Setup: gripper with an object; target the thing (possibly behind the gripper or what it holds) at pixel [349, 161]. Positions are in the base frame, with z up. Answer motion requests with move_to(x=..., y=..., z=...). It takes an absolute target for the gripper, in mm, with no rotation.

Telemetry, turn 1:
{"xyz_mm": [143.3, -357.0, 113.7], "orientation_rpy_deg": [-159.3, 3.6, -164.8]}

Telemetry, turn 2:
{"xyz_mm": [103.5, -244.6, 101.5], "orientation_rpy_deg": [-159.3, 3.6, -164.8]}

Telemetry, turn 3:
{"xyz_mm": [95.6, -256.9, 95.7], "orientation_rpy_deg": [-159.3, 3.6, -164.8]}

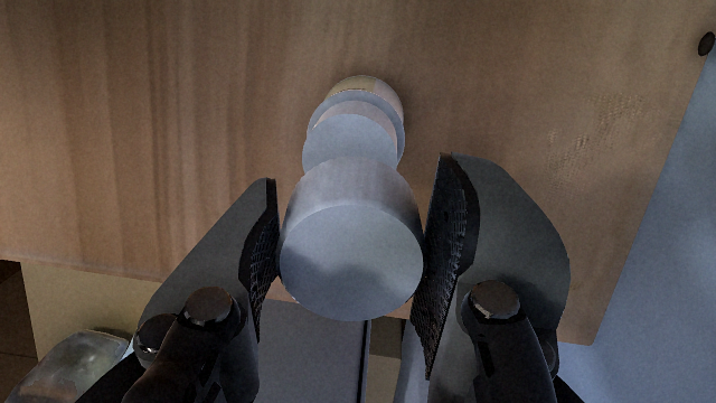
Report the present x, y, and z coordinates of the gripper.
[95.6, -256.9, 95.7]
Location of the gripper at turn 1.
[143.3, -357.0, 113.7]
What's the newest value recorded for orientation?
[-159.3, 3.6, -164.8]
